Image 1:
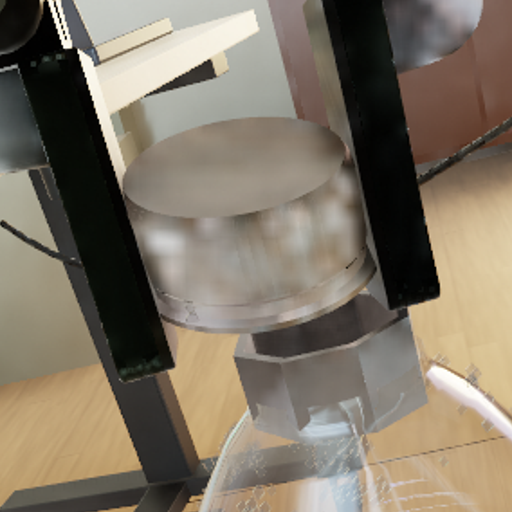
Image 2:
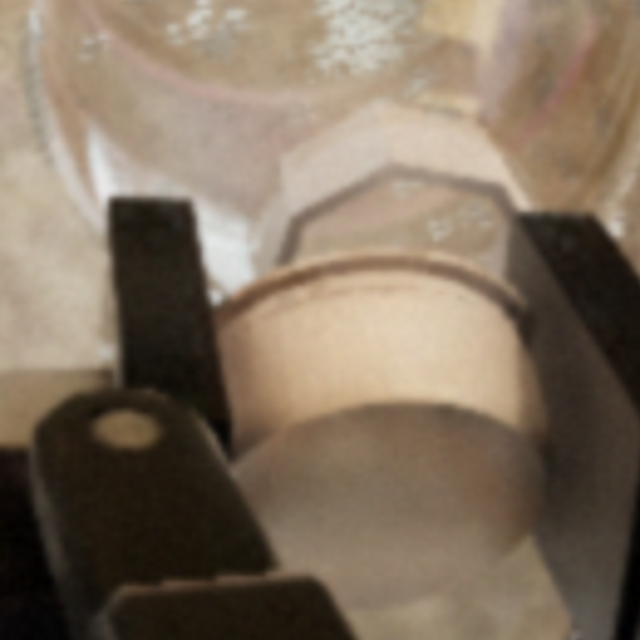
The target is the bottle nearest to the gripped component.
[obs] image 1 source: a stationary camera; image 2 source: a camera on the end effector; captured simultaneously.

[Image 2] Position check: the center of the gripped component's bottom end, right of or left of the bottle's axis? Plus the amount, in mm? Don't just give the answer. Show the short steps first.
Leading end at [350, 373], bottle at [406, 290]
Gap along the axis ≈ 9.9 mm
Pushed straight on, it lands at [336, 308]
Its miss has a component of 72.6 px left
Scale that way ≈ 11.82 px/mm
Offset = 72.6 / 11.82 = 6.1 mm
=> Left, 6.1 mm
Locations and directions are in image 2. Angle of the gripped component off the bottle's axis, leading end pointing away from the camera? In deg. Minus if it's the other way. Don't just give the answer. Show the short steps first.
If it were straight, the gripped component would be seen about 35° from end-on
It's seen about 51° from end-on
Its rear end leans 51 - 35 = 16° farther from the camera, so its leading end points closer to the camera
=> -16
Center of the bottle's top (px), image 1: [320, 324]
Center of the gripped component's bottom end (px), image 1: [259, 268]
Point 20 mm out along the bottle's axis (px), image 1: [281, 173]
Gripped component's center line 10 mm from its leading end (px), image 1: [246, 195]
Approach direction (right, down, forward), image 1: [0.24, 0.87, 0.43]
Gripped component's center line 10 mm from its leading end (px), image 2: [373, 472]
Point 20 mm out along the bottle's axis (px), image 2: [446, 428]
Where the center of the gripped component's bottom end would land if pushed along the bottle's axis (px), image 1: [280, 340]
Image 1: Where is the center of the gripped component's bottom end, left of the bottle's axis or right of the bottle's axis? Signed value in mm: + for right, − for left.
-5.7
